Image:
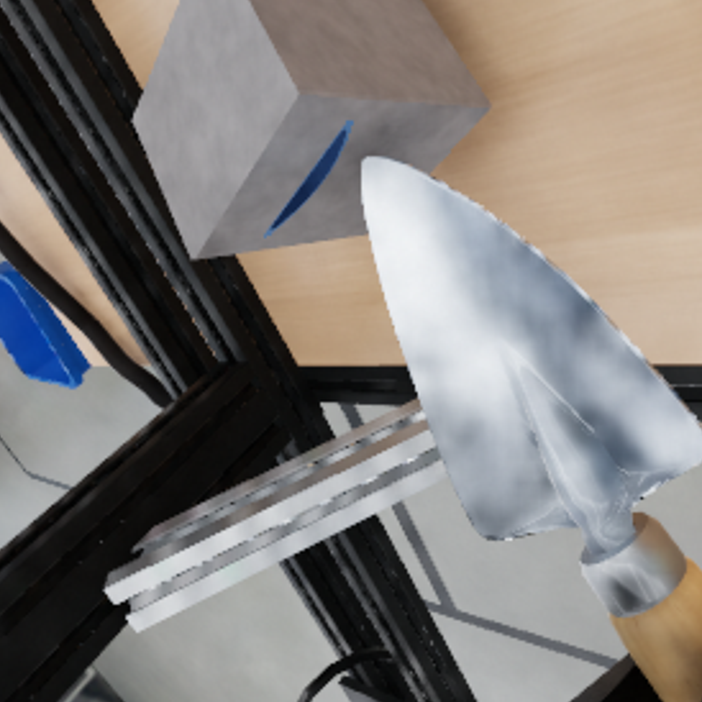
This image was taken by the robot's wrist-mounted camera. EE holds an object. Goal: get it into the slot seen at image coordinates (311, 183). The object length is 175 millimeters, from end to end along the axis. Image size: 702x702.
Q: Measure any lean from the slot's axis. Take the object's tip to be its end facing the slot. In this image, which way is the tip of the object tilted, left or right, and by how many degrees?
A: Left, 6 degrees
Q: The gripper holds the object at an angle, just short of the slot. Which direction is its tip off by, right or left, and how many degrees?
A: Left, 6 degrees
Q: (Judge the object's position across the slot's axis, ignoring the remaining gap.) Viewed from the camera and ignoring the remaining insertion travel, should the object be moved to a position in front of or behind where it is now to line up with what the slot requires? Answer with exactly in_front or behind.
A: behind
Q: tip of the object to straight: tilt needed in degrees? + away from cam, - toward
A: +4°
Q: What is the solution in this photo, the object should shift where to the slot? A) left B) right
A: A
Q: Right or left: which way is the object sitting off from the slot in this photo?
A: right
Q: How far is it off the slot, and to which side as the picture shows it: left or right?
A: 11.4 mm to the right
